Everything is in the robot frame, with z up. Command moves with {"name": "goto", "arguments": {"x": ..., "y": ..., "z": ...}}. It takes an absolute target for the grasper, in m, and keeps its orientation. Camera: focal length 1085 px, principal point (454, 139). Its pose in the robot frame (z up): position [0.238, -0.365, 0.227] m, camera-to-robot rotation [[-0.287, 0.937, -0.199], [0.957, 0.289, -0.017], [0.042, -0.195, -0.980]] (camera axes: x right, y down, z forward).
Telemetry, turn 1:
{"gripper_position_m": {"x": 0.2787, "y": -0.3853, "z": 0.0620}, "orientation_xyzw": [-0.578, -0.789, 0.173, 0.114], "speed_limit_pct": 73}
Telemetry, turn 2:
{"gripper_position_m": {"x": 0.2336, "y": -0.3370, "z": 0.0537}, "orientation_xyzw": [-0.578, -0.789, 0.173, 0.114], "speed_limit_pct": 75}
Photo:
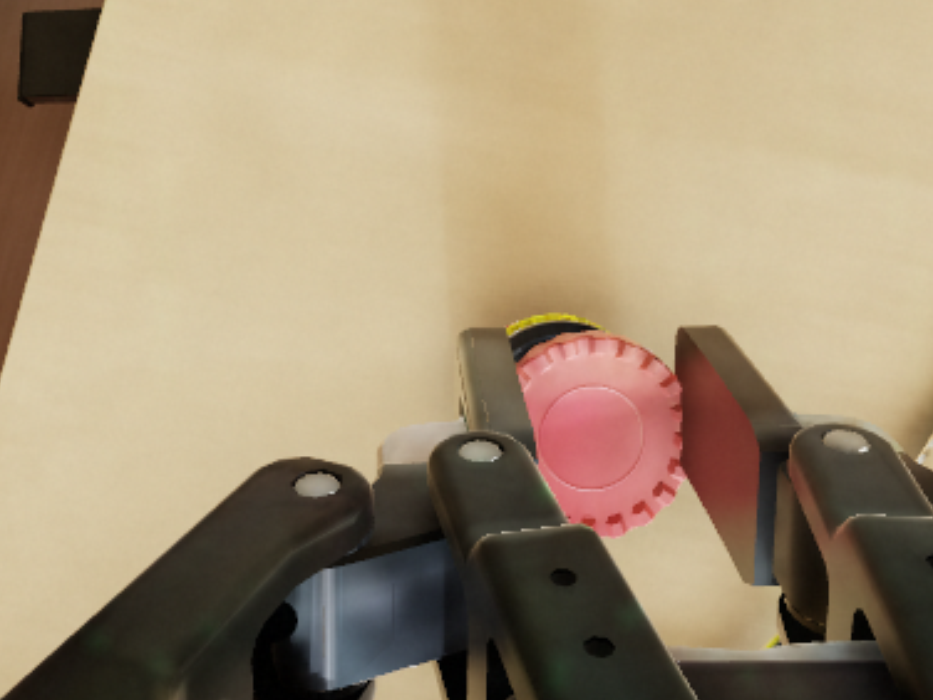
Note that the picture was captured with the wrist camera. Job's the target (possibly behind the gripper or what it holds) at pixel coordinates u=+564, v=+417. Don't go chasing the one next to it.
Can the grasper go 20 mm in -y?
{"name": "goto", "arguments": {"x": 0.2336, "y": -0.3570, "z": 0.0537}}
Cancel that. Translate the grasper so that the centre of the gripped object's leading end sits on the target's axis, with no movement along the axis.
{"name": "goto", "arguments": {"x": 0.2330, "y": -0.3398, "z": 0.0537}}
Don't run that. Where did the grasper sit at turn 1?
{"x": 0.2787, "y": -0.3853, "z": 0.0620}
